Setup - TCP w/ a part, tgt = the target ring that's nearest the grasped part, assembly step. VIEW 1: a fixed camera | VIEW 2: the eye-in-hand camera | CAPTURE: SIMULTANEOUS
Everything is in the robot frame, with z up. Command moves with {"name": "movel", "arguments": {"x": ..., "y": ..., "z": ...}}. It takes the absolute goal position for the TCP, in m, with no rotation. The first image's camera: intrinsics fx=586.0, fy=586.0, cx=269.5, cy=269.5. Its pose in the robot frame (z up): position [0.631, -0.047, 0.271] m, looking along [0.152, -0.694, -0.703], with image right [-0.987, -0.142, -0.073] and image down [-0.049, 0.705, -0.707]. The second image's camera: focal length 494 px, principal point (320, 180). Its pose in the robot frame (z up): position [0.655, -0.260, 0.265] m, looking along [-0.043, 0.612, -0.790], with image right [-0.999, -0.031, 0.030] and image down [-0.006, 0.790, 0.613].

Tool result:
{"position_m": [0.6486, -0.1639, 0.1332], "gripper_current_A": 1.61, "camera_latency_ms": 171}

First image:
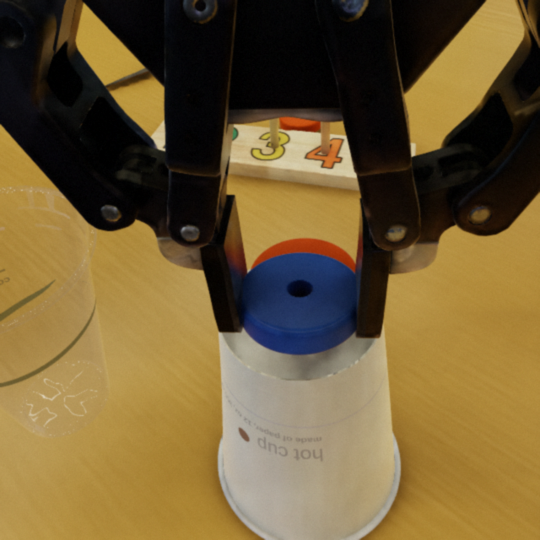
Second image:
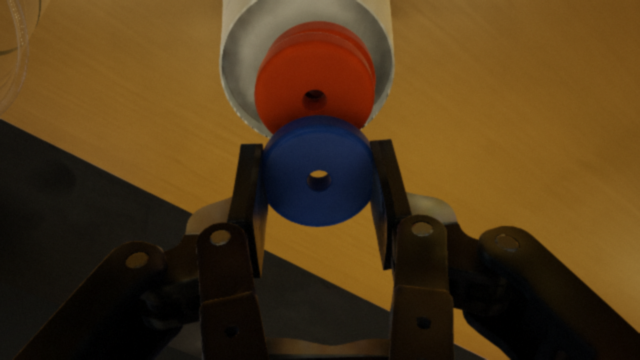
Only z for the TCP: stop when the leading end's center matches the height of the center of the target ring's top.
{"name": "movel", "arguments": {"x": 0.6486, "y": -0.1639, "z": 0.1290}}
